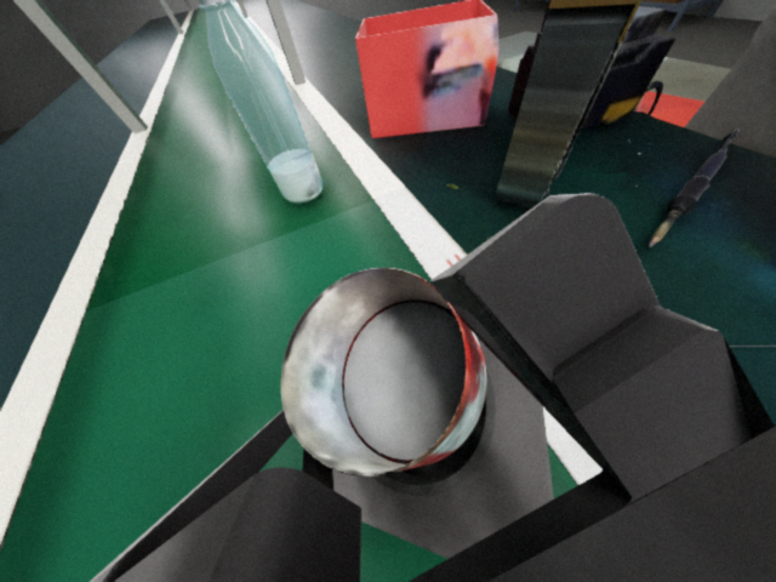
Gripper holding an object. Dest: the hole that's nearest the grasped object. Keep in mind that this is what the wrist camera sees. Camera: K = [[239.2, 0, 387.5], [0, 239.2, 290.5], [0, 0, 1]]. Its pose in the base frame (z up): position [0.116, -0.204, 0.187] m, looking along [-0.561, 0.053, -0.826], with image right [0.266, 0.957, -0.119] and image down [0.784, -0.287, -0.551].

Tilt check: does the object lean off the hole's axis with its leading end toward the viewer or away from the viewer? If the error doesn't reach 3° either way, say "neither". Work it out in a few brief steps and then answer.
If it were straight, the object would be seen about 24° from end-on
It's seen about 30° from end-on
Its back end leans 30 - 24 = 6° away from the viewer, so its leading end points toward the viewer
So: toward

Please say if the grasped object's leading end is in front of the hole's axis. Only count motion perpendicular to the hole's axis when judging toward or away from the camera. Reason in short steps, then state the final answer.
Leading end at x=403, y=370, hole at x=407, y=393
Gap along the axis ≈ 16.2 mm
Pushed straight in, it lands at x=414, y=374
Its miss has a component of 2.3 px toward the viewer
Scale that way ≈ 1.62 px/mm
Offset = 2.3 / 1.62 = 1.4 mm
So: yes

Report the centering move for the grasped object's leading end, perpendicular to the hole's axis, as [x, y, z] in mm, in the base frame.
[7.9, -7.1, -2.5]

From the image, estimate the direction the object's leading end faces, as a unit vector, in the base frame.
[0.06, 0.41, -0.91]

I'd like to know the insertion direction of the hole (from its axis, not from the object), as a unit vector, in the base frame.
[0.00, 0.33, -0.94]

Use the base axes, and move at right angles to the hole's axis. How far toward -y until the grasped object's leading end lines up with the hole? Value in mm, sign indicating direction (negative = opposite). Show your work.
Move toward the bottom of the picture ≈ 10.9 mm, along [0.81, -0.56, -0.20]
Move away from the viewer ≈ 1.4 mm, along [-0.59, -0.76, -0.27]
y: 10.9 × -0.56 + 1.4 × -0.76 = -7.2 mm
So: +7.2

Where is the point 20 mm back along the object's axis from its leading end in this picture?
x=384, y=362

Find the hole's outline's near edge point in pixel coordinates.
x=485, y=420

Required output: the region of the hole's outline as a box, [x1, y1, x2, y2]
[346, 324, 485, 484]

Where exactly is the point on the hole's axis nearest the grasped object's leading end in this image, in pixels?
x=395, y=390
